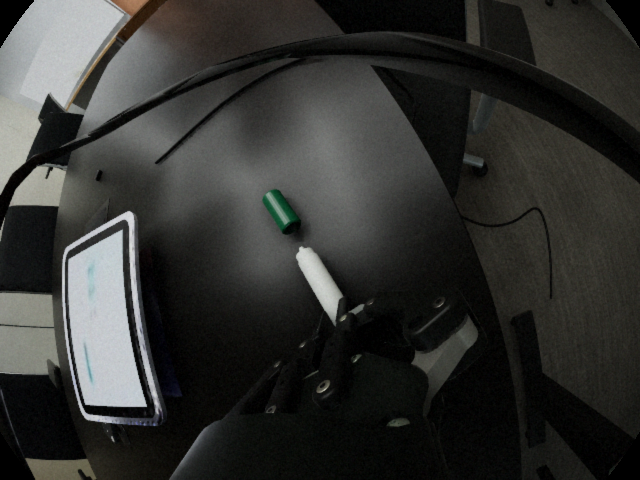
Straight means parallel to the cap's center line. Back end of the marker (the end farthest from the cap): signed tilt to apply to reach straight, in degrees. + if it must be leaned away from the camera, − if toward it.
7°

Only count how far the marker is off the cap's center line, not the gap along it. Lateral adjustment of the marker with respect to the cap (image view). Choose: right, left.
Right

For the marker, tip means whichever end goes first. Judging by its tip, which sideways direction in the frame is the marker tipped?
Right

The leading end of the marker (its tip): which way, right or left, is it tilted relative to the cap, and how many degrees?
Right, 3°
